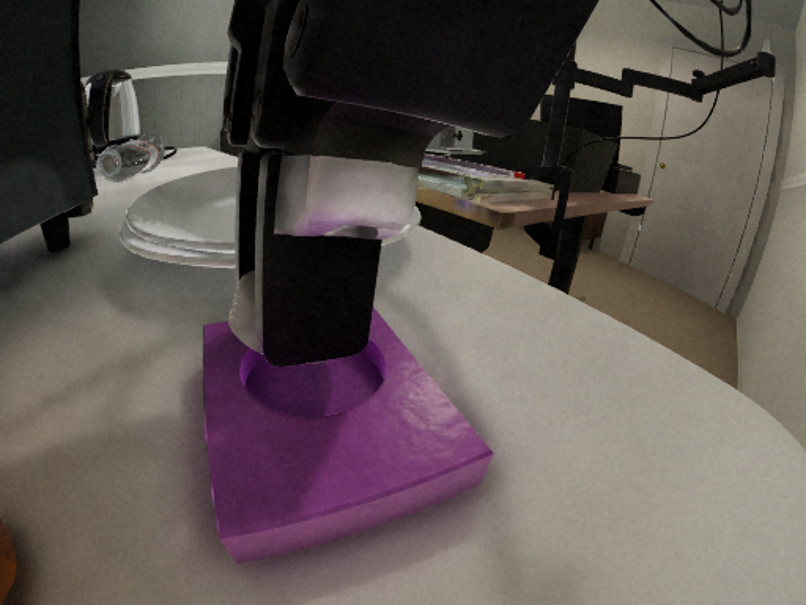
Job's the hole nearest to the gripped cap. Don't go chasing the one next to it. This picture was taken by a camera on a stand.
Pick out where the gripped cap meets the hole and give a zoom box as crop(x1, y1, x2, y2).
crop(70, 180, 430, 540)
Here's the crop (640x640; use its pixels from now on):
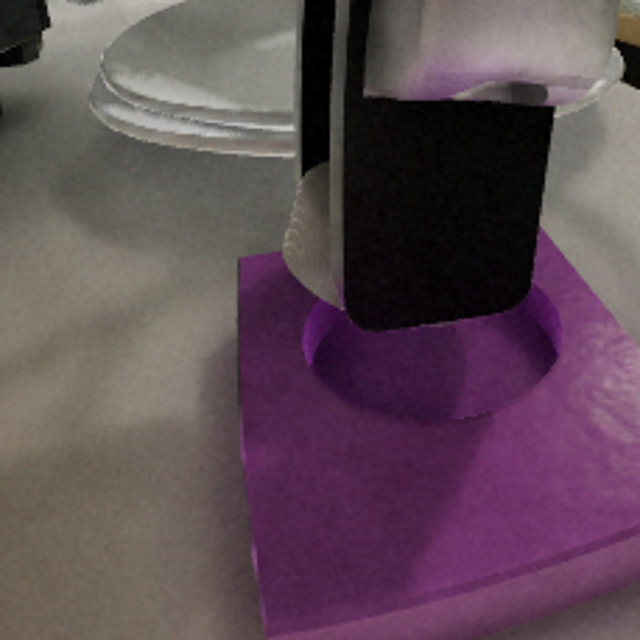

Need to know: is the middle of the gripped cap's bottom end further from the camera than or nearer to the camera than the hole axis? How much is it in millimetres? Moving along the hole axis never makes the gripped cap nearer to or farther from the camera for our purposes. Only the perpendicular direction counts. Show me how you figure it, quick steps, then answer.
Leading end at [387, 265], hole at [432, 324]
Gap along the axis ≈ 4.7 mm
Pushed straight in, it lands at [389, 294]
Its miss has a component of 33.3 px further from the camera
Scale that way ≈ 4.5 px/mm
Offset = 33.3 / 4.5 = 7.4 mm
Final answer: further, 7.4 mm

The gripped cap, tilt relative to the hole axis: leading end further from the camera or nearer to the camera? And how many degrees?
nearer, 5 degrees

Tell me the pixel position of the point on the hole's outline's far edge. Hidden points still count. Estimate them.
[424, 255]

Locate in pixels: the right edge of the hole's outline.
[558, 314]

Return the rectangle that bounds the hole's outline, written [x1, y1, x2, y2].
[303, 255, 562, 421]

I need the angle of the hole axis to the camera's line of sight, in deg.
51 degrees

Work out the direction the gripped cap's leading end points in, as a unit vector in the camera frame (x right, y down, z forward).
[-0.34, 0.89, 0.30]

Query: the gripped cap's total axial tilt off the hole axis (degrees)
17 degrees
